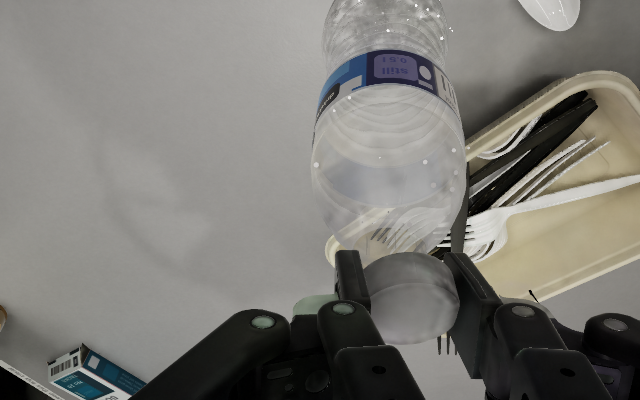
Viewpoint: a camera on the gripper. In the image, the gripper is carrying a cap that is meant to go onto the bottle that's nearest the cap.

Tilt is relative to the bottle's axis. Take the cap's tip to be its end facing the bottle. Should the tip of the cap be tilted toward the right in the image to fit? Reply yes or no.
yes
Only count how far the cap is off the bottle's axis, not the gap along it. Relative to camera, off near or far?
Near
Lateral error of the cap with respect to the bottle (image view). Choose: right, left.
Right
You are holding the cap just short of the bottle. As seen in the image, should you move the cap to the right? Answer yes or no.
No
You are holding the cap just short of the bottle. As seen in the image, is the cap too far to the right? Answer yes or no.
Yes
